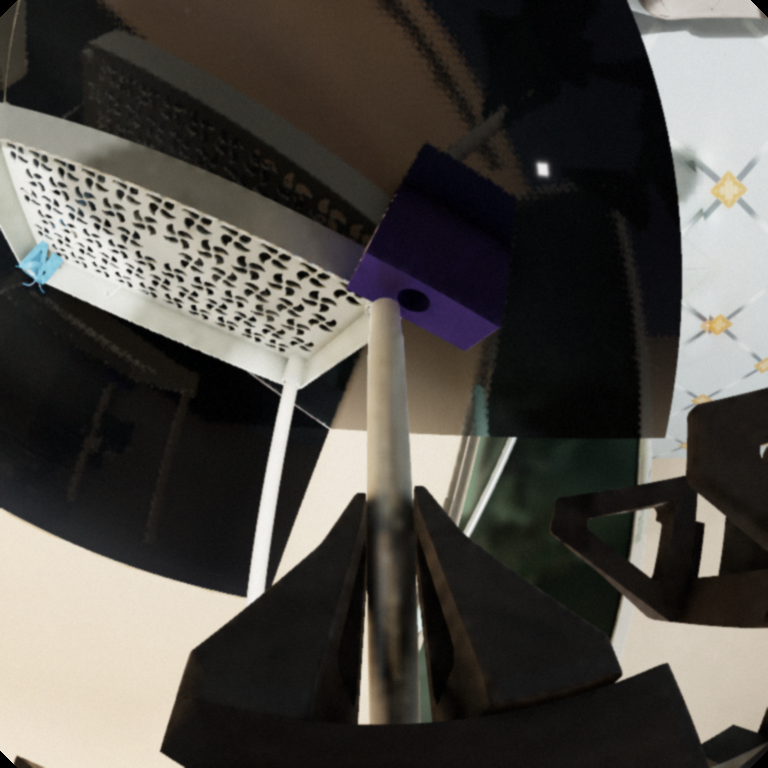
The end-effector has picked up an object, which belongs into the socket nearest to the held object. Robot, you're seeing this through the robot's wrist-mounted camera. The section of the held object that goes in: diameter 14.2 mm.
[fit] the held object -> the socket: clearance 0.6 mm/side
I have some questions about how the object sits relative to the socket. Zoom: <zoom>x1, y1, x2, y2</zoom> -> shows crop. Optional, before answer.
<zoom>330, 230, 480, 380</zoom>
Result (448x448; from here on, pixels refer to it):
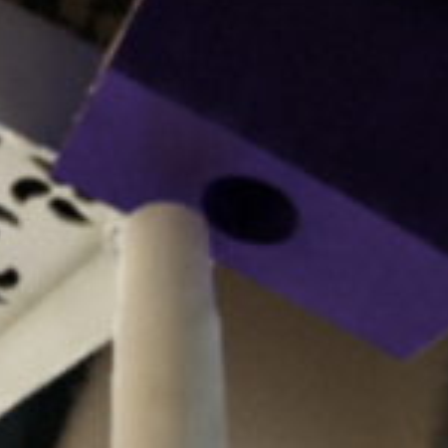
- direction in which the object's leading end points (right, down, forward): [-0.02, -0.86, 0.52]
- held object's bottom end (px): (164, 229)
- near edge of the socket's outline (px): (262, 180)
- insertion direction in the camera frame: [0.30, -0.86, 0.42]
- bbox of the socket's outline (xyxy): [200, 176, 299, 244]
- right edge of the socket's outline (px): (297, 230)

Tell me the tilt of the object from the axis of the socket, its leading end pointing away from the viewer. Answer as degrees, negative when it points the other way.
8

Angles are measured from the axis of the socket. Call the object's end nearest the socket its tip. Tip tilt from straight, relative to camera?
8° away from the camera.
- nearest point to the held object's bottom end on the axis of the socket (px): (232, 260)
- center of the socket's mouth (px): (249, 211)
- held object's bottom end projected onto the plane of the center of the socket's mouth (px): (183, 180)
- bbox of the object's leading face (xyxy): [120, 198, 208, 258]

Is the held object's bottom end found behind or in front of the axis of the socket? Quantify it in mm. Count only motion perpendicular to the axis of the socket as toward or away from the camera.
1.5 mm in front

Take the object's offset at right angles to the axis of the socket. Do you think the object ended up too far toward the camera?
Yes
